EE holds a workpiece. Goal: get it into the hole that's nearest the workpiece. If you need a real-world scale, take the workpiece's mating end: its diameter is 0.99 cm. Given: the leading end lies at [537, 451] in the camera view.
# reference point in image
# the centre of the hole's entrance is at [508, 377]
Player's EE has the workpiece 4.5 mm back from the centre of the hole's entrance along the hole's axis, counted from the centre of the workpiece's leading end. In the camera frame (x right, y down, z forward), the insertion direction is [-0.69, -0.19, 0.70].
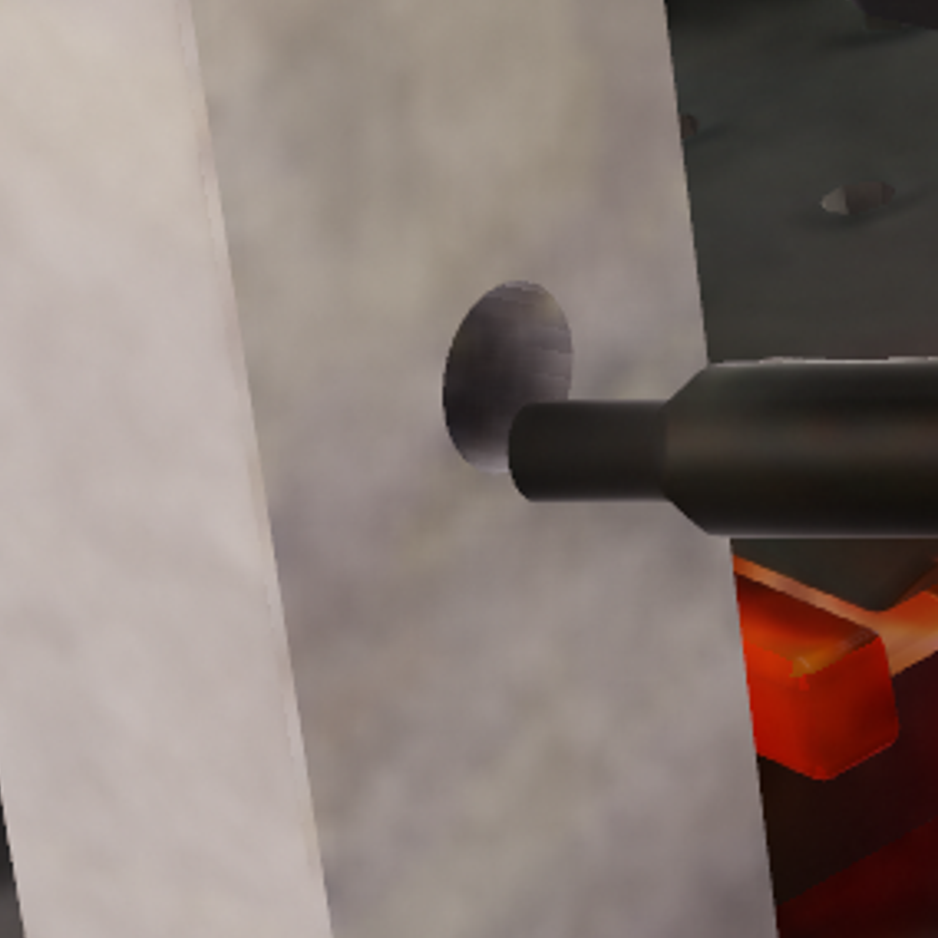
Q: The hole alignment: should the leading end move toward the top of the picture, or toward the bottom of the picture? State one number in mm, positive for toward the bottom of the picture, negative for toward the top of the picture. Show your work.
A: Leading end at [537, 451], hole at [508, 377]
Gap along the axis ≈ 4.5 mm
Pushed straight in, it lands at [479, 439]
Its miss has a component of 66.5 px toward the bottom of the picture
Scale that way ≈ 16.9 px/mm
Offset = 66.5 / 16.9 = 3.9 mm
Answer: -3.9
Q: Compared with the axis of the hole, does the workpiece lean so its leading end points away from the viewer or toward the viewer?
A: Toward
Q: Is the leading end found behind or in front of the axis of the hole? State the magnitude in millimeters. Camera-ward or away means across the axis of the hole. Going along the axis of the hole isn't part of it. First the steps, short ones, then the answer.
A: Leading end at [537, 451], hole at [508, 377]
Gap along the axis ≈ 4.5 mm
Pushed straight in, it lands at [479, 439]
Its miss has a component of 14.8 px toward the viewer
Scale that way ≈ 10.96 px/mm
Offset = 14.8 / 10.96 = 1.4 mm
Answer: 1.4 mm in front
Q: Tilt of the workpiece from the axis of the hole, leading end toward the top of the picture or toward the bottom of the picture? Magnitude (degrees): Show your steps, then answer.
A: Leading end at [537, 451]
20 mm back along its center line: [823, 449]
If it were straight, that would be at [803, 509]
The difference has a component of 62.7 px toward the top of the picture
At about 17.7 px/mm, that's 62.7 / 17.7 = 3.5 mm
Its tail end leans asin(3.5 / 20) = 10° that way, so its leading end points toward the bottom of the picture
Answer: 10 degrees down
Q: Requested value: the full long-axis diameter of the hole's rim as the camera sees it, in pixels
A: 196
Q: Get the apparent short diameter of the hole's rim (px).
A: 127
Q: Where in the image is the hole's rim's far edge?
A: [570, 390]
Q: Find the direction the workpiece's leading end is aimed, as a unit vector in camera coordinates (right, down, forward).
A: [-0.75, -0.02, 0.66]
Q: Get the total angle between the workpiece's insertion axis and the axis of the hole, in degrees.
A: 11
